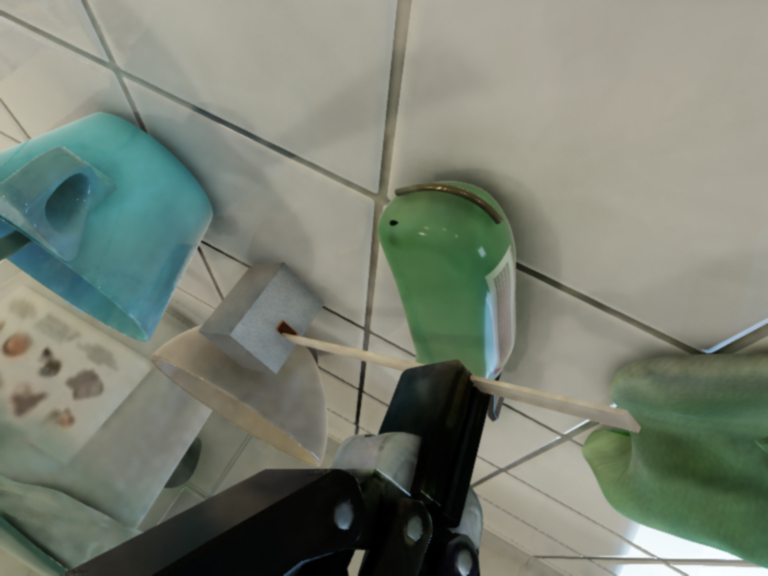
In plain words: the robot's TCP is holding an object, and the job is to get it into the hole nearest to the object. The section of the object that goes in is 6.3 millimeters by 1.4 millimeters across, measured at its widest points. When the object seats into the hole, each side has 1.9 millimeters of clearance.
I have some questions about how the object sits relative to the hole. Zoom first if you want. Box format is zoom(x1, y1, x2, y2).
zoom(230, 290, 330, 390)
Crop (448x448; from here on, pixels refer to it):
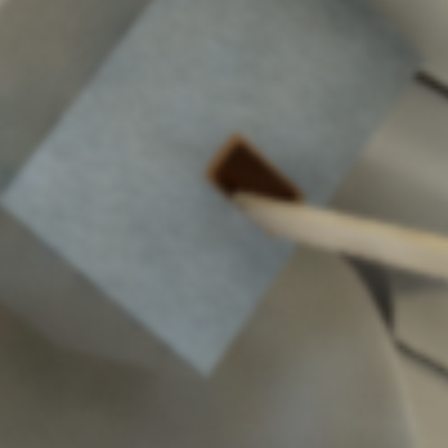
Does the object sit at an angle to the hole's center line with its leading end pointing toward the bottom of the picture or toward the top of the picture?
Up
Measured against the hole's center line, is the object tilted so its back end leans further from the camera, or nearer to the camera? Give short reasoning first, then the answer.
If it were straight, the object would be seen about 31° from end-on
It's seen about 22° from end-on
Its back end leans 31 - 22 = 9° nearer to the camera, so its leading end points further from the camera
Answer: Nearer
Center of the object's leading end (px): (254, 212)
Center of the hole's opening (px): (255, 186)
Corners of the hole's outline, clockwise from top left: (238, 138), (299, 195), (273, 233), (210, 177)
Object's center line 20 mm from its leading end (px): (327, 230)
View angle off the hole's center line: 31 deg
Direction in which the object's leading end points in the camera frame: [-0.53, -0.01, 0.85]
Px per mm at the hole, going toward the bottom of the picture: 9.2
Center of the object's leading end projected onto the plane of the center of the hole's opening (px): (252, 212)
